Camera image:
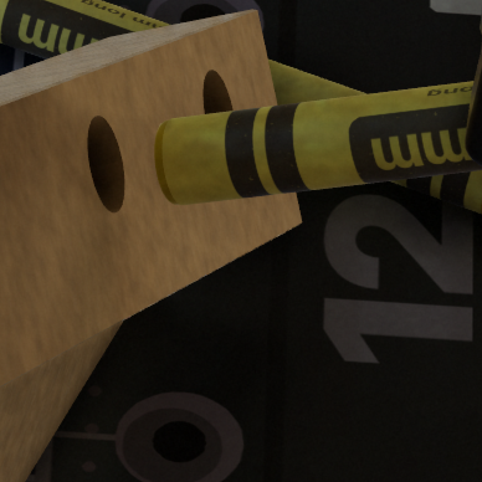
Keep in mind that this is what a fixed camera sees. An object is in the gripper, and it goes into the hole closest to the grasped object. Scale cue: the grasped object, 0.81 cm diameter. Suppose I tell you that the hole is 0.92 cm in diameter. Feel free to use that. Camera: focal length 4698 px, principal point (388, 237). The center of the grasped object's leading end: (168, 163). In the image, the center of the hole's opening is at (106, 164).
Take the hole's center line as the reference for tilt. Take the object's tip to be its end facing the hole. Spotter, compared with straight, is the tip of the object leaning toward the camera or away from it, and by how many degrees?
Away from the camera, 2°

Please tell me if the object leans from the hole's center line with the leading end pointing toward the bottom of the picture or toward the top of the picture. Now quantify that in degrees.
Up, 3°
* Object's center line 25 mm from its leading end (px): (423, 132)
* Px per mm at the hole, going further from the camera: 3.6
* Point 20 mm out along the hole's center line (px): (308, 126)
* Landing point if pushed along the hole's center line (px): (108, 174)
